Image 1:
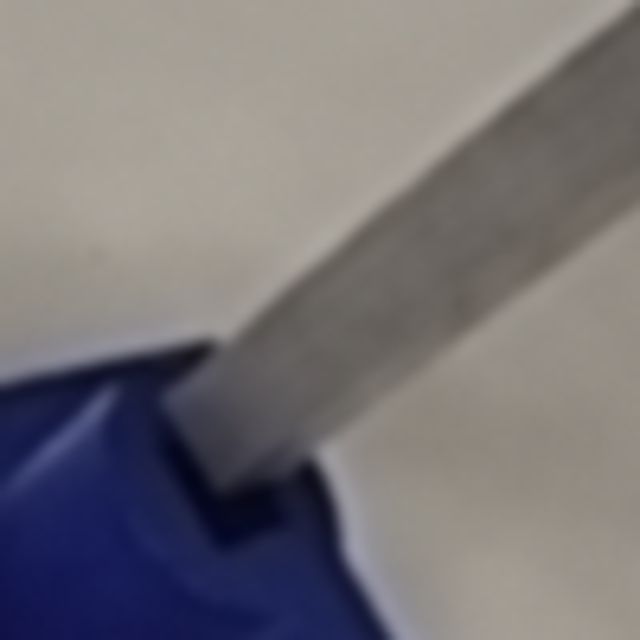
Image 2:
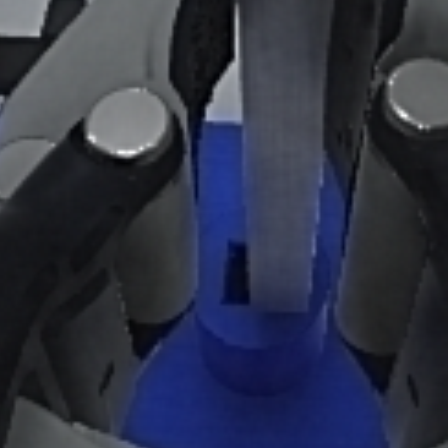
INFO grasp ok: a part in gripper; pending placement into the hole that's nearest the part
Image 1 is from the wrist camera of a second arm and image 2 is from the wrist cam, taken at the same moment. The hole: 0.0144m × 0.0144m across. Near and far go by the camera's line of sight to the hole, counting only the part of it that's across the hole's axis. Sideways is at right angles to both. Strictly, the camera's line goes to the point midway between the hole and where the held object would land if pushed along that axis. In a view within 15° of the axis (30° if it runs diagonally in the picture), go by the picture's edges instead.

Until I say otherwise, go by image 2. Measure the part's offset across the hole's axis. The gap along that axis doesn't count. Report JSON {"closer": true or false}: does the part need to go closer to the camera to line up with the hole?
{"closer": false}
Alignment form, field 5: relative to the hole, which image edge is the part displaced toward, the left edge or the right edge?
Right edge
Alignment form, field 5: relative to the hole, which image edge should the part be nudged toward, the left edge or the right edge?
Left edge
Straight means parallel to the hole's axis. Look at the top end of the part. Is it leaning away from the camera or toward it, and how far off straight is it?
Toward the camera, 2 degrees
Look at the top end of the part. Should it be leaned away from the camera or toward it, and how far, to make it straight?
Away from the camera, 2 degrees
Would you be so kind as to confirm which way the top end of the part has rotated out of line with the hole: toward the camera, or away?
Toward
